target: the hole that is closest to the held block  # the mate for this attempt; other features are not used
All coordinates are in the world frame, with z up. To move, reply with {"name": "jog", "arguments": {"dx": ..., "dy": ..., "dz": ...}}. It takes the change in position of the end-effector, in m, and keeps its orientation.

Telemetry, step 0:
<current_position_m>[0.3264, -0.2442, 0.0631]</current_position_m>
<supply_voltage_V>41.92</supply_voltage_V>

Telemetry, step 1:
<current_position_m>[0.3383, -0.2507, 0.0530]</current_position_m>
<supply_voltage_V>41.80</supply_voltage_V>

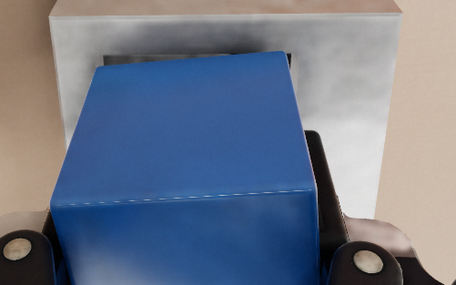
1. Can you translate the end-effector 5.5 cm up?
{"name": "jog", "arguments": {"dx": 0.0000, "dy": 0.0000, "dz": 0.0550}}
